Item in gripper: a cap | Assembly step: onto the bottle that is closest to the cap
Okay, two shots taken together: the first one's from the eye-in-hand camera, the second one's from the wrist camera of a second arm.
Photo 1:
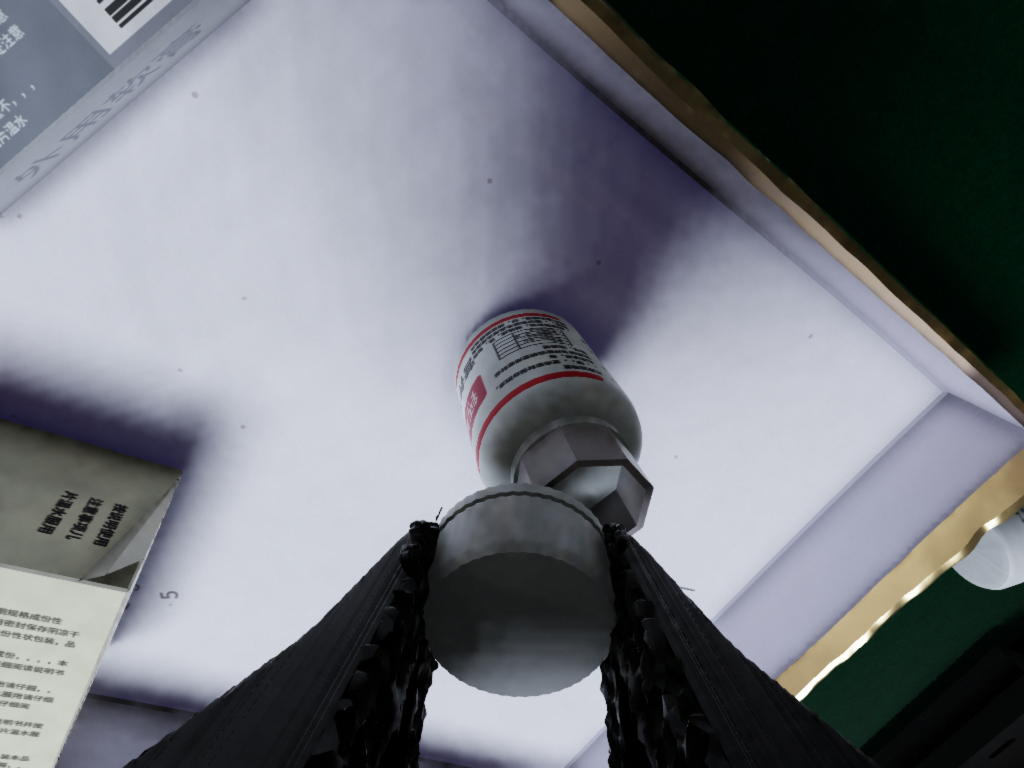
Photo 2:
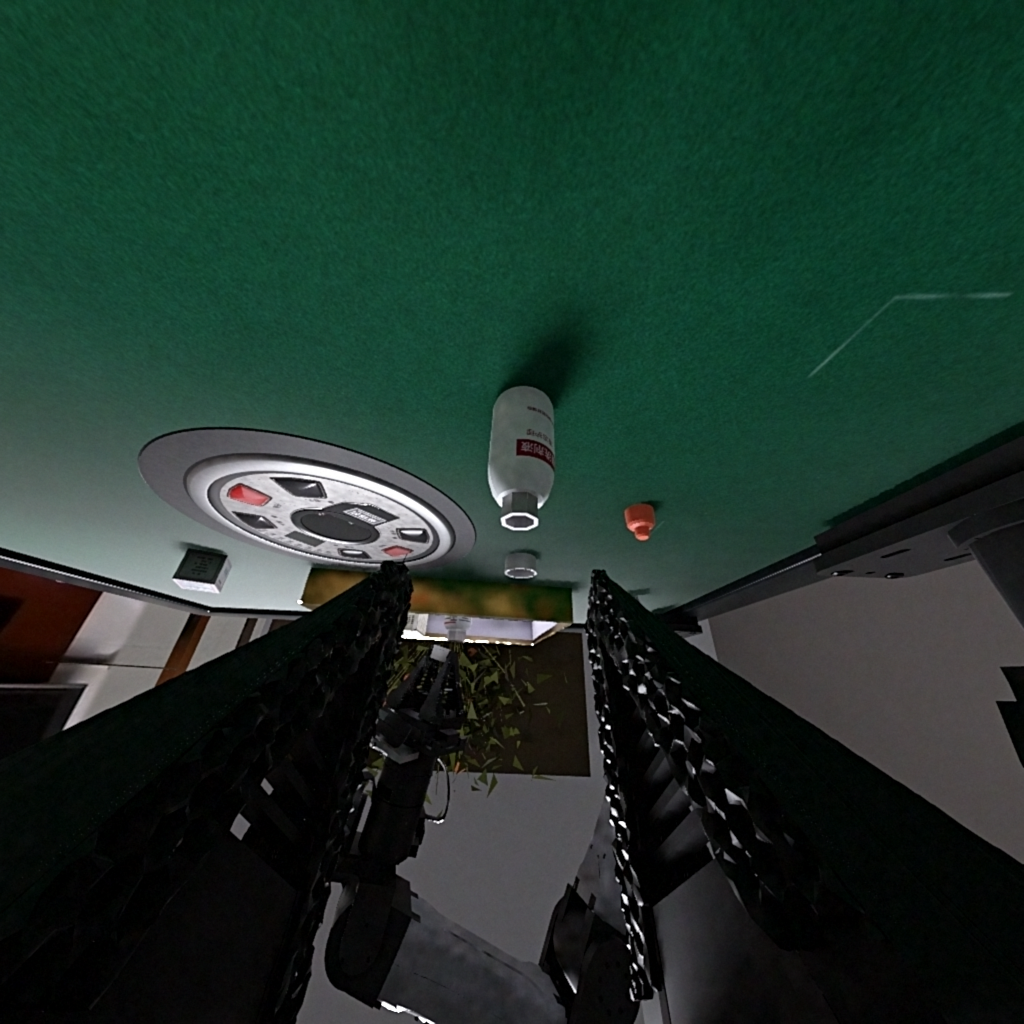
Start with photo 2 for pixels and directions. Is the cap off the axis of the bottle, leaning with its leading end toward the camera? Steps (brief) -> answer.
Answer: If it were straight, the cap would be seen about 85° from end-on
It's seen about 89° from end-on
Its back end leans 89 - 85 = 4° away from the camera, so its leading end points toward the camera
Answer: Yes

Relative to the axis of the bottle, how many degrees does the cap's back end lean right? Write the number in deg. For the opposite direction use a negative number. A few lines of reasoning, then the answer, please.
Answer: Leading end at [445, 648]
10 mm back along its center line: [442, 656]
If it were straight, that would be at [444, 656]
The difference has a component of 1.9 px left
At about 0.78 px/mm, that's 1.9 / 0.78 = 2.4 mm
Its back end leans asin(2.4 / 10) = 14° that way, so its leading end points right
Answer: -14

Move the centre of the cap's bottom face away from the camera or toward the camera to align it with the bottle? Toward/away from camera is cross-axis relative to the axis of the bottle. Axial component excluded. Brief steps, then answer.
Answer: Photo 2: leading end at [445, 648], bottle at [455, 641]
Photo 1: leading end at [520, 557], bottle at [591, 510]
Let g be the gap along the axis, d the offset away from photo 2's camera, and s the offset to the right in photo 2
s ≈ -12.3 mm
In photo 2 it looks 9.6 mm out along the axis: 0.99 g + 0.11 d = 9.6
In photo 1 it looks -14.1 mm across the axis (right is positive): -0.88 d + 0.48 s = -14.1
Solving: g = 8.7 mm, d = 9.3 mm
Answer: Toward
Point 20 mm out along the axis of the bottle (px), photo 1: [633, 595]
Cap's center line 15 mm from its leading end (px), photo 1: [518, 627]
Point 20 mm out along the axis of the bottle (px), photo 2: [454, 657]
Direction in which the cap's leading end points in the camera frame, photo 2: [0.29, -0.86, 0.43]
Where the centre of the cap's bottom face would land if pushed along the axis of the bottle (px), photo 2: [446, 641]
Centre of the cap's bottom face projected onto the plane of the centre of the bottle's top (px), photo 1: [509, 522]

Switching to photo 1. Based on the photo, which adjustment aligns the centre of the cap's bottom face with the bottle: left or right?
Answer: Right

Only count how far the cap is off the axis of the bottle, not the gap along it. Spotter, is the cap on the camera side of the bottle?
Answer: Yes

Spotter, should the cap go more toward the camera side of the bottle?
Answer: No
